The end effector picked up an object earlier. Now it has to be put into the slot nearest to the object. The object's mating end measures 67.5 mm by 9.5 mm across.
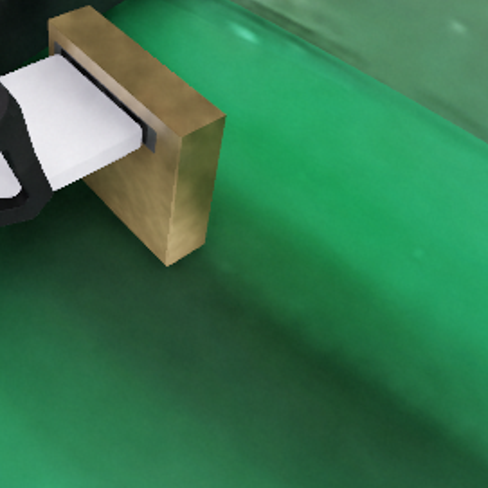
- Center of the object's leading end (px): (99, 96)
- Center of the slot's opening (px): (100, 93)
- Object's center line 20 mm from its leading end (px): (62, 113)
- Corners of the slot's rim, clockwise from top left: (60, 47), (147, 126), (146, 144), (61, 65)
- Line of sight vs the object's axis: 63°
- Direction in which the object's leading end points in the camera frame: [0.72, -0.40, 0.57]
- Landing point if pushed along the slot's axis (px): (100, 96)
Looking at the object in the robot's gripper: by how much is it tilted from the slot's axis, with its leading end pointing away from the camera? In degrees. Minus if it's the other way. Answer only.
0
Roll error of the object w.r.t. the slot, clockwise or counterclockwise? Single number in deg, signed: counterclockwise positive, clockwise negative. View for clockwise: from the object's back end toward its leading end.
0
